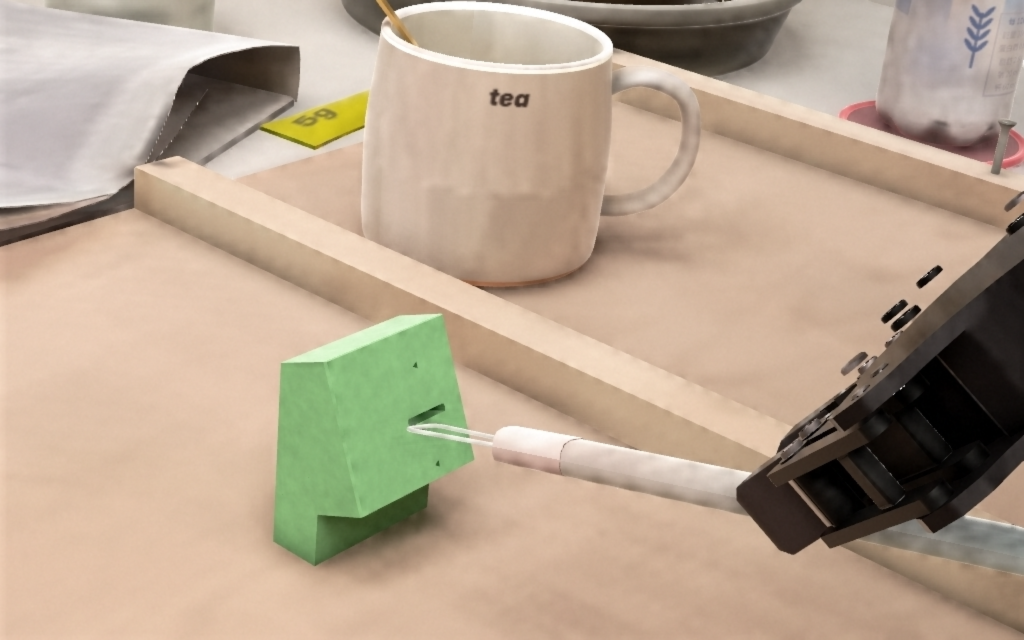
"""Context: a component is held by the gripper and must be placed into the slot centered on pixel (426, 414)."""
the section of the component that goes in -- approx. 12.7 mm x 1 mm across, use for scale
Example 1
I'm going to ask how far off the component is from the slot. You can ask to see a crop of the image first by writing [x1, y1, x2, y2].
[320, 320, 560, 560]
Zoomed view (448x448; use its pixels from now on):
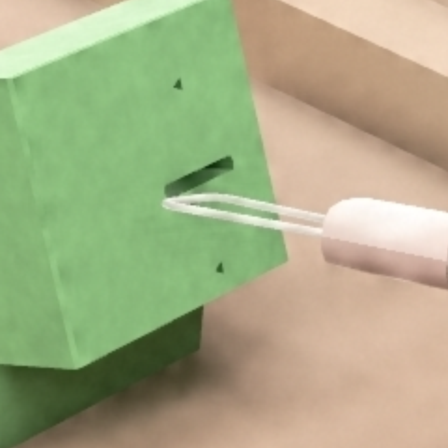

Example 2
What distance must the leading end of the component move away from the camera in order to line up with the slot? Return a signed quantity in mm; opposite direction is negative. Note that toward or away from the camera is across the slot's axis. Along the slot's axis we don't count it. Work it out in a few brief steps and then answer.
Leading end at (183, 199), slot at (199, 177)
Gap along the axis ≈ 1.3 mm
Pushed straight in, it lands at (176, 198)
Its miss has a component of 22.1 px towards the camera
Scale that way ≈ 5.26 px/mm
Offset = 22.1 / 5.26 = 4.2 mm
So: 4.2

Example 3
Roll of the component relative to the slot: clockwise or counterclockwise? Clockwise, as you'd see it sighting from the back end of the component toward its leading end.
clockwise

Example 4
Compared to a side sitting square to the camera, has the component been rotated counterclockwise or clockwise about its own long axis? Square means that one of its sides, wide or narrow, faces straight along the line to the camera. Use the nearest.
counterclockwise

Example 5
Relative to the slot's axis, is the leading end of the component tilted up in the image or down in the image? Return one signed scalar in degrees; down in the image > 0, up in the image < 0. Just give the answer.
-8

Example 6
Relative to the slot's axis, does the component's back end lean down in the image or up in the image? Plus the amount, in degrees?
8° down

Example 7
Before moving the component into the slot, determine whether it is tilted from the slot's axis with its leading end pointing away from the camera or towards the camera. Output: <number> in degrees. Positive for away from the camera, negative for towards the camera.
-5

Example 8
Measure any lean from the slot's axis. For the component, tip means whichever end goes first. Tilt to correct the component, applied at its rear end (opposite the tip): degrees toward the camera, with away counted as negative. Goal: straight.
5°

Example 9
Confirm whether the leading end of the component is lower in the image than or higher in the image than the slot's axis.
lower

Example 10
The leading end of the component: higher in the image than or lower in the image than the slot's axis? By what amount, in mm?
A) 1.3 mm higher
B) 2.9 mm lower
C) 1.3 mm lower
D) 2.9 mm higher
B

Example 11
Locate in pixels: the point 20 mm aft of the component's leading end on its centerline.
(299, 223)

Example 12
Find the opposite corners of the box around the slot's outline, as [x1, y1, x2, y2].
[162, 154, 235, 201]

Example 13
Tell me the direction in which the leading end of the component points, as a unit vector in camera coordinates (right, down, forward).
[-0.79, -0.12, 0.61]

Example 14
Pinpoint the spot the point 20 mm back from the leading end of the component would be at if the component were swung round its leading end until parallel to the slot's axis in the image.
(292, 201)

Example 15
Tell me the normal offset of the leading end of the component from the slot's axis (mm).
5.1
